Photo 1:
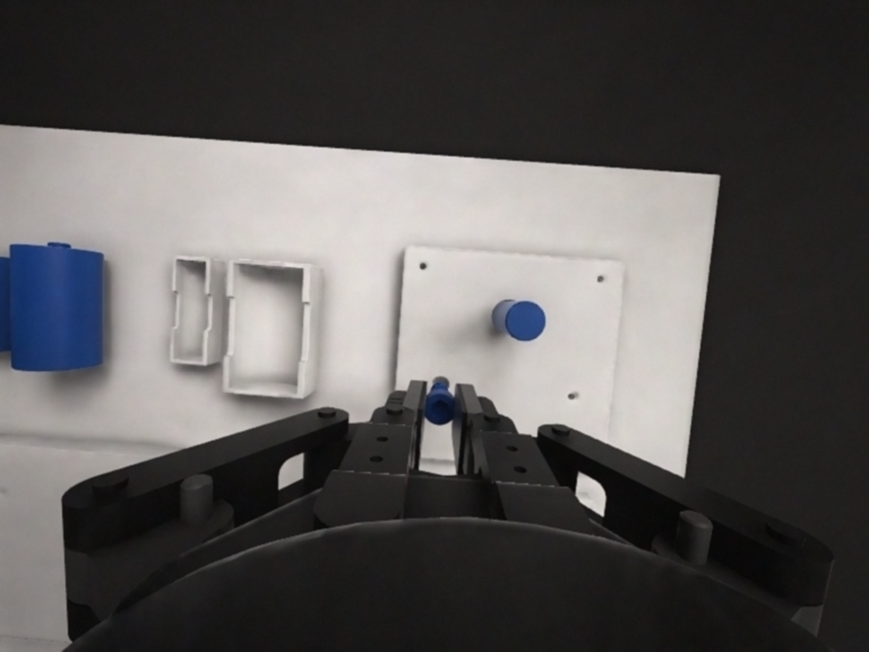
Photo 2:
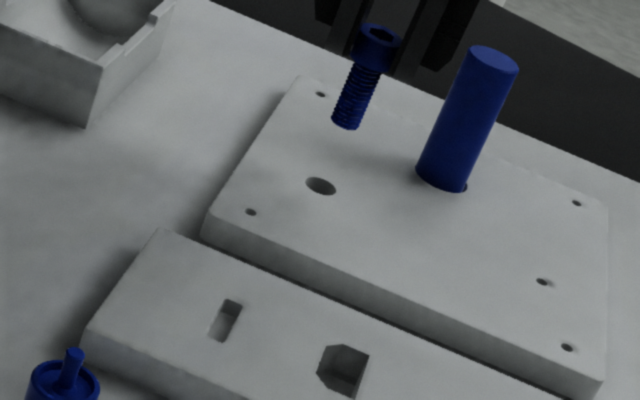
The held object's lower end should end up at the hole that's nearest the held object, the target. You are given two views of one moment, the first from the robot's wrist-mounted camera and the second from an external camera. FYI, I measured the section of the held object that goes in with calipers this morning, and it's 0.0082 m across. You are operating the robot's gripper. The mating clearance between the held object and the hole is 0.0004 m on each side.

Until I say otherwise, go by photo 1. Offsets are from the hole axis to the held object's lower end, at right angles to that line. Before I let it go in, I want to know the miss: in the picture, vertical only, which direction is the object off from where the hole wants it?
Up
